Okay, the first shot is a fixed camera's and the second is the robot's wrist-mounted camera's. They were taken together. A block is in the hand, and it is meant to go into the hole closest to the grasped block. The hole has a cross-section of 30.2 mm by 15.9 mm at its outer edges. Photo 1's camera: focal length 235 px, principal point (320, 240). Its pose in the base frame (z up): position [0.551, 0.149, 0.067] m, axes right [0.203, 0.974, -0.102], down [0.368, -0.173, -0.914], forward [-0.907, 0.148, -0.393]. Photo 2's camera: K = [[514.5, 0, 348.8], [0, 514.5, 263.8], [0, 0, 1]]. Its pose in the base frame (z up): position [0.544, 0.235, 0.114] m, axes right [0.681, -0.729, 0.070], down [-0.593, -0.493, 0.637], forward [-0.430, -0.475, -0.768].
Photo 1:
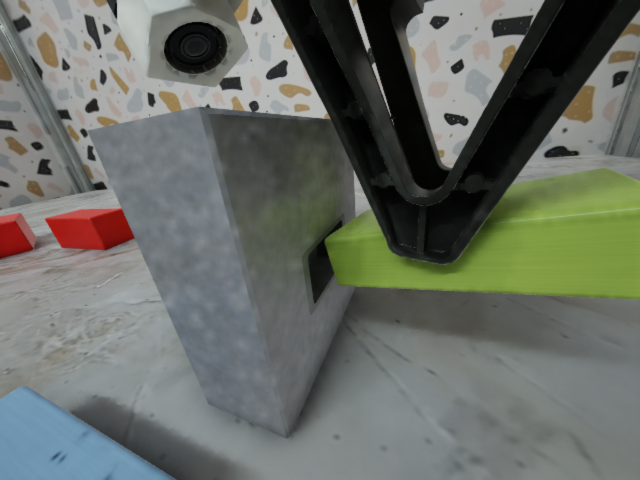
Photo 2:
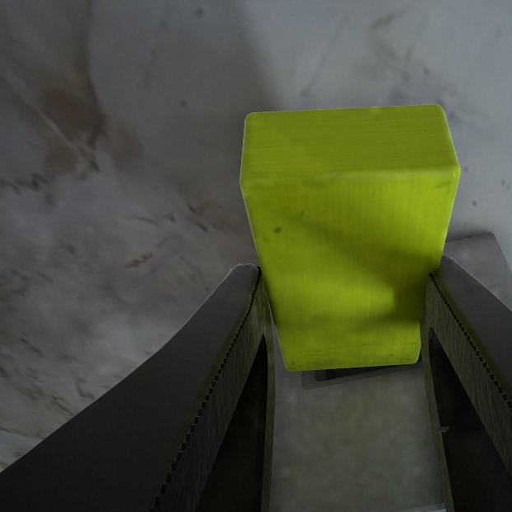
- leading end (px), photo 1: (352, 243)
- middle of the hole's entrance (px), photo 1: (329, 256)
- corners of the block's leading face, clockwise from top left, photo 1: (321, 239), (365, 209), (375, 247), (336, 287)
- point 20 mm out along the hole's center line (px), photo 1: (393, 262)
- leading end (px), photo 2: (349, 339)
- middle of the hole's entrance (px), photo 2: (375, 343)
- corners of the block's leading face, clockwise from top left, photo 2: (285, 314), (409, 307), (418, 365), (285, 374)
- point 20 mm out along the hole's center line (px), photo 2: (357, 283)
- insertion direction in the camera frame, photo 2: [0.22, 0.74, 0.63]
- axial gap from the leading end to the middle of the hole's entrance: 6.5 mm
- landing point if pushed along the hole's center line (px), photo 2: (355, 356)
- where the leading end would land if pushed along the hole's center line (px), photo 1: (334, 242)
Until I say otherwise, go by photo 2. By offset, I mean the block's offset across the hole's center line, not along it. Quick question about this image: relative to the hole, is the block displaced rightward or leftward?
It's displaced leftward.
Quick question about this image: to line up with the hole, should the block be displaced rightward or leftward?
It should be displaced rightward.
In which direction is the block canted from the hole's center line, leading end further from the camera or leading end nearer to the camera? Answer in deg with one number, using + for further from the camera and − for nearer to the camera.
16
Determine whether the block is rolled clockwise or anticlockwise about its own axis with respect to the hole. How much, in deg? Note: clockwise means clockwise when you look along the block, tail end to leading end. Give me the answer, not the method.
clockwise, 2°
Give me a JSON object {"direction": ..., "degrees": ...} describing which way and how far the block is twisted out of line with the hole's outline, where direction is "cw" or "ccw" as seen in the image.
{"direction": "cw", "degrees": 2}
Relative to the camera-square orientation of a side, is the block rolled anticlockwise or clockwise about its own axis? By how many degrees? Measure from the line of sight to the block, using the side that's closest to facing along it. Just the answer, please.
anticlockwise, 3°
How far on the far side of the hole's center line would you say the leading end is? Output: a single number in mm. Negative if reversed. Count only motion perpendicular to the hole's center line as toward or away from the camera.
-2.1
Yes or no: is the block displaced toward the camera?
Yes
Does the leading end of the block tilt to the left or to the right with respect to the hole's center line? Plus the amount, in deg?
left, 9°
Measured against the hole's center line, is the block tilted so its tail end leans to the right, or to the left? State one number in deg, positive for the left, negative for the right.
-9
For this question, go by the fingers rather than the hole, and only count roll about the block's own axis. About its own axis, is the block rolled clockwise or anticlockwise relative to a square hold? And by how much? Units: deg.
anticlockwise, 1°
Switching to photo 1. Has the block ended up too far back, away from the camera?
Yes
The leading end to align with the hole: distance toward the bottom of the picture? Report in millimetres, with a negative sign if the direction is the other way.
4.8
